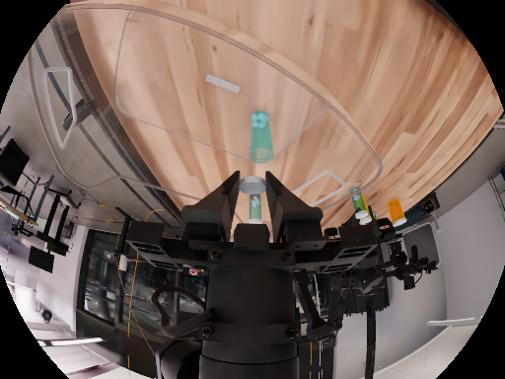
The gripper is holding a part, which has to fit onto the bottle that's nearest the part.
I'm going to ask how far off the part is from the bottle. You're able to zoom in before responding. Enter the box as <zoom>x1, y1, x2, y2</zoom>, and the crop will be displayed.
<zoom>210, 130, 310, 230</zoom>
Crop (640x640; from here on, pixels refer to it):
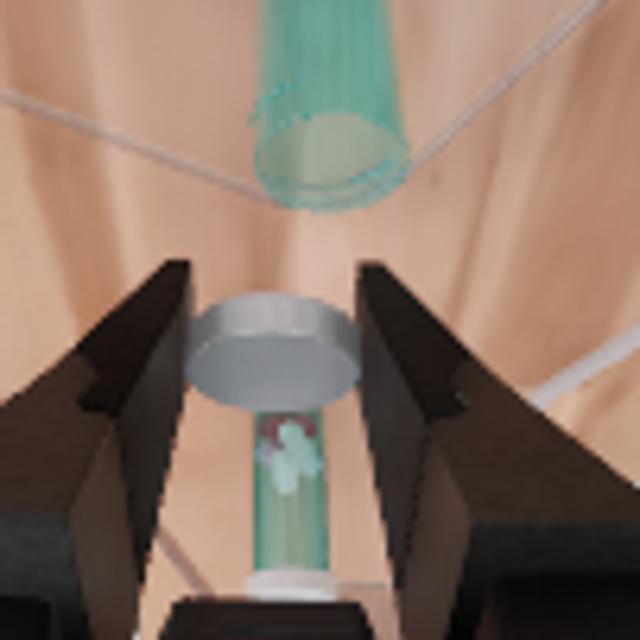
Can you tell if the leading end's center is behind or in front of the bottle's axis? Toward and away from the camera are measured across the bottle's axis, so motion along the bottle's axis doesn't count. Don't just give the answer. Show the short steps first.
Leading end at (273, 336), bottle at (331, 165)
Gap along the axis ≈ 16.4 mm
Pushed straight on, it lands at (272, 250)
Its miss has a component of 83.5 px away from the viewer
Scale that way ≈ 4.19 px/mm
Offset = 83.5 / 4.19 = 19.9 mm
Final answer: Behind
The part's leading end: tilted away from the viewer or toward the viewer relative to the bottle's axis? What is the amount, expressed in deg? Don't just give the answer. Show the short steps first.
Leading end at (273, 336)
10 mm back along its center line: (272, 396)
If it were straight, that would be at (273, 394)
The difference has a component of 2.4 px away from the viewer
At about 3.46 px/mm, that's 2.4 / 3.46 = 0.7 mm
Its rear end leans asin(0.7 / 10) = 4° that way, so its leading end points toward the viewer
Final answer: Toward, 4°
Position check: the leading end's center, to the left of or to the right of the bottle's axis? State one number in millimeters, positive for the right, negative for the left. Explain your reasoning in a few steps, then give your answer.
Leading end at (273, 336), bottle at (331, 165)
Gap along the axis ≈ 16.4 mm
Pushed straight on, it lands at (272, 250)
Its miss has a component of 60.7 px to the left
Scale that way ≈ 6.61 px/mm
Offset = 60.7 / 6.61 = 9.2 mm
Final answer: -9.2
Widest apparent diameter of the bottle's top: 158 px
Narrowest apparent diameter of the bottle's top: 104 px
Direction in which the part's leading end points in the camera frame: [0.01, -0.89, 0.46]
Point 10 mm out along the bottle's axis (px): (334, 218)
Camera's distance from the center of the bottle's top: 17.0 cm
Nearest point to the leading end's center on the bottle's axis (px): (335, 255)
